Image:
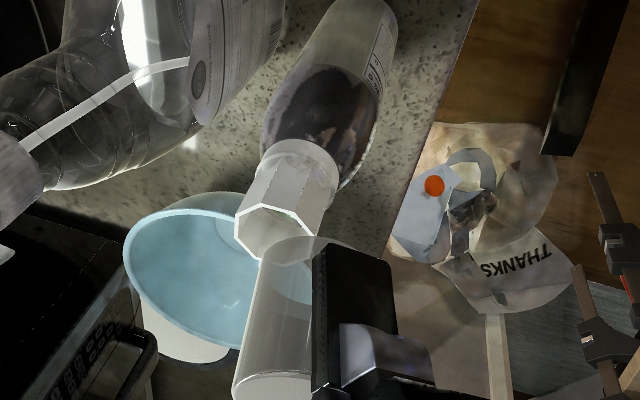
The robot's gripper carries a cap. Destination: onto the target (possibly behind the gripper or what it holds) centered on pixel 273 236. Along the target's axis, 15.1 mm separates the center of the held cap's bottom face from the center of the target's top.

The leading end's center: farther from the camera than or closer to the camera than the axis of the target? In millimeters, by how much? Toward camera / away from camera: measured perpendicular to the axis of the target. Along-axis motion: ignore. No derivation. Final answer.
closer, 7 mm
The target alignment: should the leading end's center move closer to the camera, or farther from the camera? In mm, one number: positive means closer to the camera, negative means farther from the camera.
-7
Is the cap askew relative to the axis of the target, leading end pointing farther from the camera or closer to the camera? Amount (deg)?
closer, 2°
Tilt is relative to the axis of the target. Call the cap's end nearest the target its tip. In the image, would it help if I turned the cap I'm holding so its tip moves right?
Yes
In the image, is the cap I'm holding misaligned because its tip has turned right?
No
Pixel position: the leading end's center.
x=316, y=274
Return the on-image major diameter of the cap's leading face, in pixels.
115 px
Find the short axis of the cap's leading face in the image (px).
70 px
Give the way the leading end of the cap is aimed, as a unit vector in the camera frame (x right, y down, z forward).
[0.11, -0.68, 0.72]
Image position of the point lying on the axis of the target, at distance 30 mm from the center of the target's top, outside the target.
x=244, y=306
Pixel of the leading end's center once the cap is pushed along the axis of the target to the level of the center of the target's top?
x=326, y=241
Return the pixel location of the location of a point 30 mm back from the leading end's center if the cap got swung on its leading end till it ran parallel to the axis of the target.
x=292, y=360
